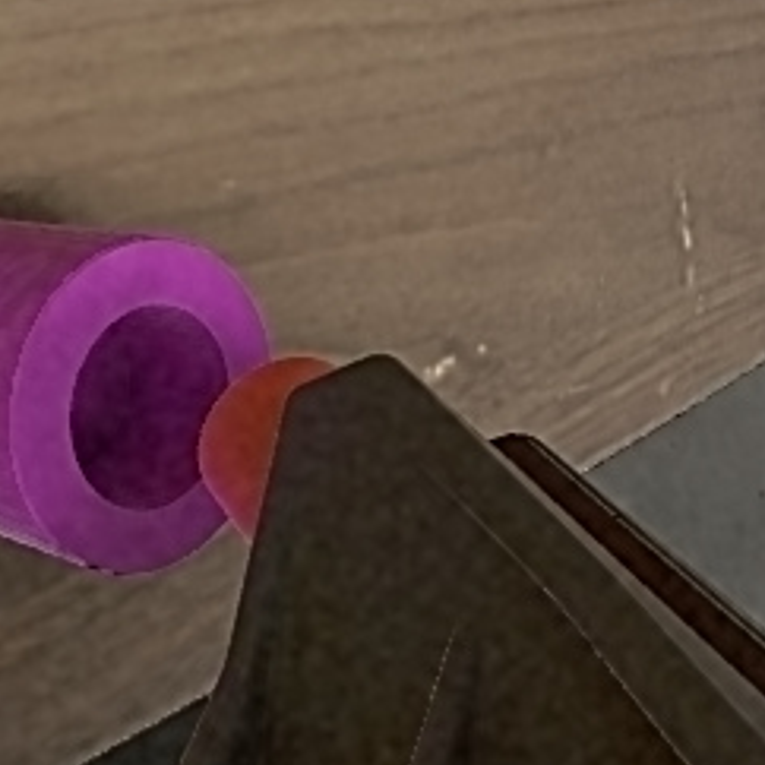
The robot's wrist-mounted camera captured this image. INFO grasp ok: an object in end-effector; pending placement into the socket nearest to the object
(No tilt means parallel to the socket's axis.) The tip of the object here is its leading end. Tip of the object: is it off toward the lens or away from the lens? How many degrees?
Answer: Away from the lens, 12°

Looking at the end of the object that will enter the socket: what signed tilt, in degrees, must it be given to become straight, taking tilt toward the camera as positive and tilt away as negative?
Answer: 12°

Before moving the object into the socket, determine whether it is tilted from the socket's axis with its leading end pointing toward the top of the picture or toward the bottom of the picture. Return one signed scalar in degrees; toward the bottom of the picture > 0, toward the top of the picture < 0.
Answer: -24

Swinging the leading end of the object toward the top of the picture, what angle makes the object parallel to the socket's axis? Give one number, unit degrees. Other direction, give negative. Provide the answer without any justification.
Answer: -24

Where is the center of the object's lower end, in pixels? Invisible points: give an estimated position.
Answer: (280, 434)

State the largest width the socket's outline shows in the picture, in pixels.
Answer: 209 px

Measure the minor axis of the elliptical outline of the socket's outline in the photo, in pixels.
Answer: 157 px

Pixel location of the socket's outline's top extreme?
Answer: (176, 306)

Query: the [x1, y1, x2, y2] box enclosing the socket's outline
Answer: [69, 304, 229, 510]

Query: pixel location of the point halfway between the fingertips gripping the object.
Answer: (413, 410)

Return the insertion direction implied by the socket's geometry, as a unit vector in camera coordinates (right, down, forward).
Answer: [-0.77, -0.10, 0.62]

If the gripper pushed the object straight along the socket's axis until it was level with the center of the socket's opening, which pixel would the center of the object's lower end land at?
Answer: (158, 406)
